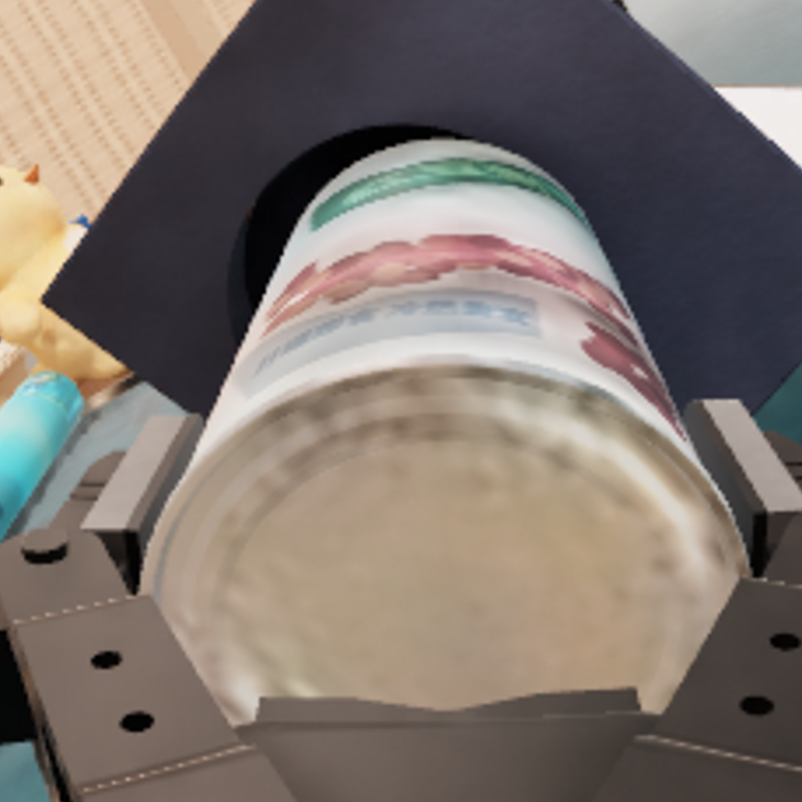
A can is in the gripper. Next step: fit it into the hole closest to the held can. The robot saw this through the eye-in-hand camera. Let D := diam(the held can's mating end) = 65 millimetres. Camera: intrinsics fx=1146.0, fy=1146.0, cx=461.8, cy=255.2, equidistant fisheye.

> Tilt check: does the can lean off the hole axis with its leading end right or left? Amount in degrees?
1° right
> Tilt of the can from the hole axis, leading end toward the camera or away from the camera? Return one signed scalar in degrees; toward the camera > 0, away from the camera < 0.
+1
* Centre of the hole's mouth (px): (401, 299)
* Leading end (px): (443, 301)
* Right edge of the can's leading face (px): (607, 301)
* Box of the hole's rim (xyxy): [227, 125, 576, 458]
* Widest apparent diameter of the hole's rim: 351 px
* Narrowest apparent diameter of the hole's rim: 333 px
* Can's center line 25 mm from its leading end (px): (444, 347)
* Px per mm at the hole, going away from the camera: 4.8
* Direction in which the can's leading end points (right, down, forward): [-0.02, -0.28, 0.96]
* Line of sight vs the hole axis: 18°
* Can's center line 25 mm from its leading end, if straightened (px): (446, 345)
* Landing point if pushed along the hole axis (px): (443, 300)
